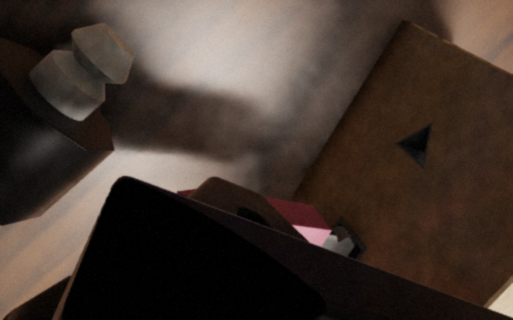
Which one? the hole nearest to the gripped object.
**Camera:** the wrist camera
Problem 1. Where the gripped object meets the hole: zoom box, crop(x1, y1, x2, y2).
crop(250, 130, 440, 320)
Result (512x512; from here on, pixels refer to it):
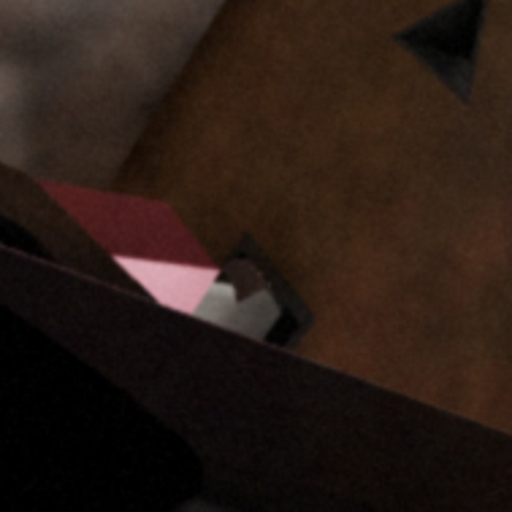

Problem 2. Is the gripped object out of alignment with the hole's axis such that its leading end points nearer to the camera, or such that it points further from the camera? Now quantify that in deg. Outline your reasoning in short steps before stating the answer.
If it were straight, the gripped object would be seen about 44° from end-on
It's seen about 43° from end-on
Its rear end leans 44 - 43 = 1° nearer to the camera, so its leading end points further from the camera
=> further, 1 degree

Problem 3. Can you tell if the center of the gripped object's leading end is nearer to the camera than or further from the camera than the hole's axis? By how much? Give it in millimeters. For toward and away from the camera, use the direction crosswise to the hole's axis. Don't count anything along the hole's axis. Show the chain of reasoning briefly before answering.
Leading end at (254, 321), hole at (220, 354)
Gap along the axis ≈ 2.2 mm
Pushed straight in, it lands at (268, 322)
Its miss has a component of 45.6 px nearer to the camera
Scale that way ≈ 6.46 px/mm
Offset = 45.6 / 6.46 = 7.1 mm
=> nearer, 7.1 mm

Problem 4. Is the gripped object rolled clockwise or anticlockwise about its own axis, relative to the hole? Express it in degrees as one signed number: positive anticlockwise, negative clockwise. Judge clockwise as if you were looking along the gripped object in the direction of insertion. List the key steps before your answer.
Across its leading end, its midline runs from (231, 354) to (278, 286)
Matched to the hole, that would run from (231, 353) to (279, 287)
So it's rolled about 2° anticlockwise
=> +2

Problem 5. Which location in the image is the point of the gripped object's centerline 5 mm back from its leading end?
(222, 317)

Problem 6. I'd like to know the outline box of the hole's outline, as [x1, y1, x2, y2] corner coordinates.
[150, 249, 300, 460]

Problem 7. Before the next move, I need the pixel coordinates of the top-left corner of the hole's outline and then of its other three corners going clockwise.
(242, 249), (300, 325), (198, 460), (150, 380)

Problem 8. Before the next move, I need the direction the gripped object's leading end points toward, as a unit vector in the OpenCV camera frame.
[0.81, 0.19, 0.56]

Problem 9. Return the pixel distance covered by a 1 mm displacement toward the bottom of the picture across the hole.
8.8

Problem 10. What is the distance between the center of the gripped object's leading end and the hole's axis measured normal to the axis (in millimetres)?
8.2 mm
